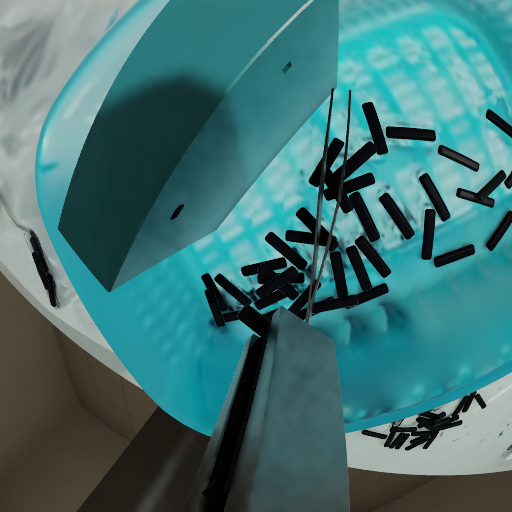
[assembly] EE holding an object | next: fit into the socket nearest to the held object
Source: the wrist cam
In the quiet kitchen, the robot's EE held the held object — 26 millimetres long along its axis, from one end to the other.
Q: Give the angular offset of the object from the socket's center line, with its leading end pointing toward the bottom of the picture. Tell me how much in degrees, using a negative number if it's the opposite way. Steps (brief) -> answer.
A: Leading end at (241, 309)
10 mm back along its center line: (268, 331)
If it were straight, that would be at (266, 332)
The difference has a component of 1.6 px toward the top of the picture
At about 3.47 px/mm, that's 1.6 / 3.47 = 0.5 mm
Its rear end leans asin(0.5 / 10) = 3° that way, so its leading end points toward the bottom of the picture
So: 3
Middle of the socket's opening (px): (177, 212)
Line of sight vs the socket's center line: 71°
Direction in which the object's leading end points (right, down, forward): [-0.77, -0.63, 0.04]
